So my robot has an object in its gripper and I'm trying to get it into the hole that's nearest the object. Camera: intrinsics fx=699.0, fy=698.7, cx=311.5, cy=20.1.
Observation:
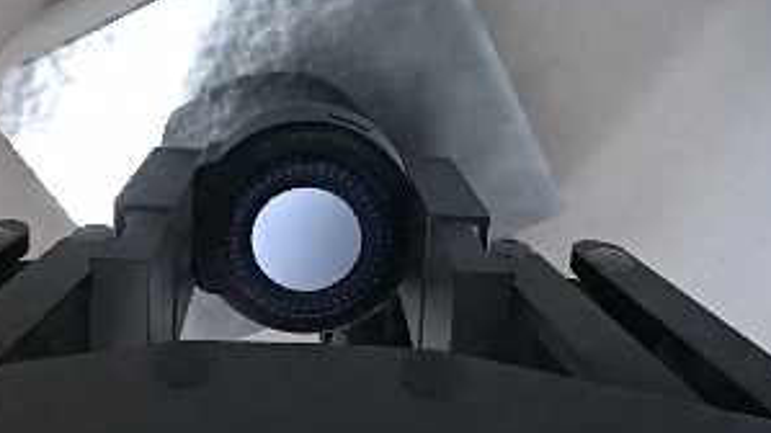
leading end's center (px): (299,200)
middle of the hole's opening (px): (271,164)
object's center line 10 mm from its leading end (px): (299,232)
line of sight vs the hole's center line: 35 degrees
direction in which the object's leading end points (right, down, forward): [-0.01, -0.15, 0.99]
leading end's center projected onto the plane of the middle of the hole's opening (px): (300,173)
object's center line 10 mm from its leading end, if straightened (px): (298,249)
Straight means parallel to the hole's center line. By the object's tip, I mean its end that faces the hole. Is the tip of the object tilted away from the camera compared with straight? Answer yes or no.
yes
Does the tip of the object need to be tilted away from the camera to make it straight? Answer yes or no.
no
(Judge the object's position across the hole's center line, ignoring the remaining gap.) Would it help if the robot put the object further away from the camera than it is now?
No
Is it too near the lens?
No
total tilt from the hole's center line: 15 degrees
